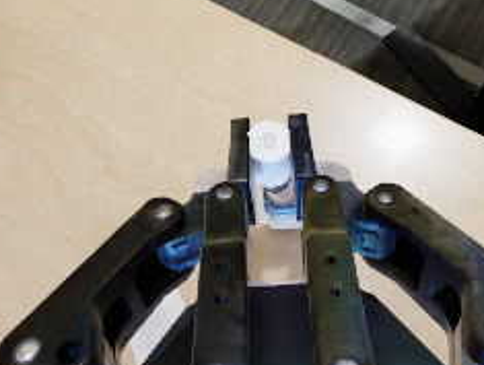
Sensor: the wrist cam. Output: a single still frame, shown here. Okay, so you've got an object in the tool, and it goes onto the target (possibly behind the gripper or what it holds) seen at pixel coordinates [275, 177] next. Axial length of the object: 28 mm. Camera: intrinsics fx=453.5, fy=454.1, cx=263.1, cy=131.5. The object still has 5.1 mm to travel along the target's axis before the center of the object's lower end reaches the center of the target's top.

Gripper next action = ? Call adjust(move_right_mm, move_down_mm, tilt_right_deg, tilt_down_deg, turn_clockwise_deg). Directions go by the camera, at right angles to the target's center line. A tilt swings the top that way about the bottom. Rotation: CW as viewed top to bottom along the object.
adjust(0.7, 3.7, -8, 5, 0)

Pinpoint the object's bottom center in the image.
(271, 166)

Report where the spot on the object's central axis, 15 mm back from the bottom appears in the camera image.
(270, 153)

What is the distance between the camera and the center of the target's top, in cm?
19.4 cm

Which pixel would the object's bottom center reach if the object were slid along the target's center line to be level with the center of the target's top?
(273, 169)

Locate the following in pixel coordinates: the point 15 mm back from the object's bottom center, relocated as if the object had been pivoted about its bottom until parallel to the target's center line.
(264, 157)

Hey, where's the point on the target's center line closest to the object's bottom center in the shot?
(273, 175)
